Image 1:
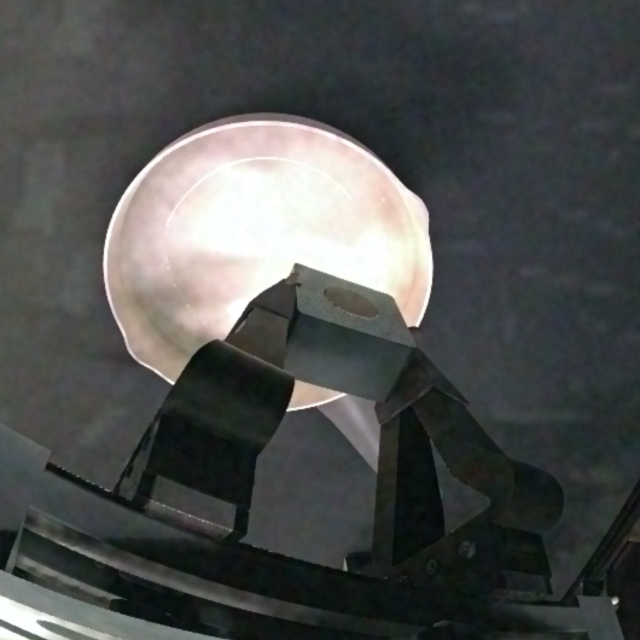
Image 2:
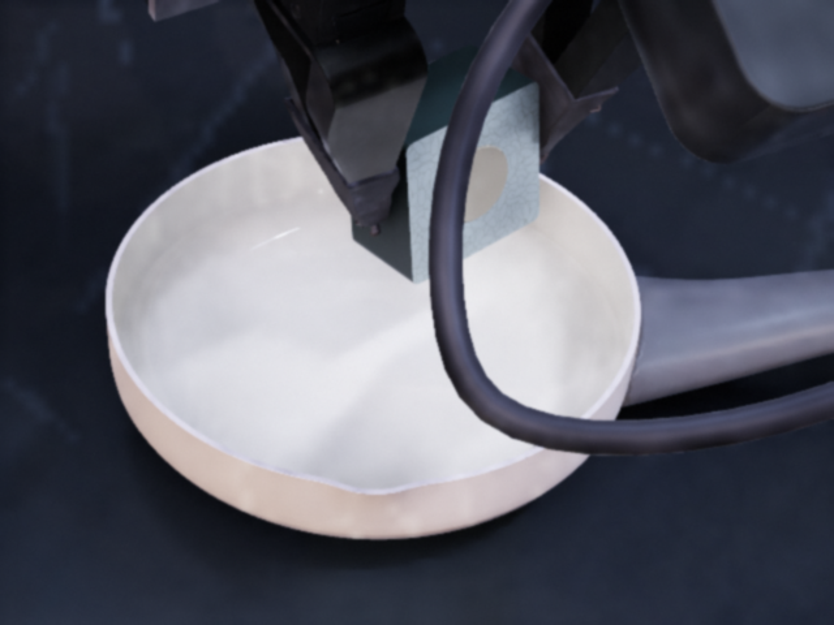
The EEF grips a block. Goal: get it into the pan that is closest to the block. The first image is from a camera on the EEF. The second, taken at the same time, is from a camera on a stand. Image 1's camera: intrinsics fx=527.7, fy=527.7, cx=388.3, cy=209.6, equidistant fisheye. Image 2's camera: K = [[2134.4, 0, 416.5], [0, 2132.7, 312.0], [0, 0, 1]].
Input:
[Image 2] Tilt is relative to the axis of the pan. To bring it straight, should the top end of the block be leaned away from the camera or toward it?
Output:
Lean it 1.9 degrees toward the camera.

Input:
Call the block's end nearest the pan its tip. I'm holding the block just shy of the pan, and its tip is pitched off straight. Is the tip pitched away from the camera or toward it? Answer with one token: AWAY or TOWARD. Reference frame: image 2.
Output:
TOWARD

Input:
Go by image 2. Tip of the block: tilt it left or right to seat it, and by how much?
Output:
Left by 5.2°

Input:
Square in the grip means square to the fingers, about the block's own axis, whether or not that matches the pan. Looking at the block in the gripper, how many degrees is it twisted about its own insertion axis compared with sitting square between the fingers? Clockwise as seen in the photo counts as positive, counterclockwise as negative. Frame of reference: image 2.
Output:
-9.4°

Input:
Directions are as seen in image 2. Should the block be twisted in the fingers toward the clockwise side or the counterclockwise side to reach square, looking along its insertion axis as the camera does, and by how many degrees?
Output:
the clockwise side, 9.4 degrees

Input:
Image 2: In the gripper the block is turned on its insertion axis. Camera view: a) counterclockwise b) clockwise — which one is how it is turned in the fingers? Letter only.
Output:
a

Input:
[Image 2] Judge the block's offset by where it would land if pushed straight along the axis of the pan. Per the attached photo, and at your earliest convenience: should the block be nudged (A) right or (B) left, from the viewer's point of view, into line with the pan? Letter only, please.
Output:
B

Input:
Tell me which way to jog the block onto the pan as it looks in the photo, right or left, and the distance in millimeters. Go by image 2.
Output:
Left, 16.1 millimeters

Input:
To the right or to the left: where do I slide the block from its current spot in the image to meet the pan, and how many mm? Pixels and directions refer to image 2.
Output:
To the left, 16.1 mm

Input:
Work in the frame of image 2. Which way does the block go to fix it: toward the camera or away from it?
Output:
Toward the camera, 17.8 mm.

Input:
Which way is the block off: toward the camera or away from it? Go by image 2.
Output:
Away from the camera, 17.8 mm.

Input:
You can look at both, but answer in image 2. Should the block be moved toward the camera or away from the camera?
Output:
toward the camera
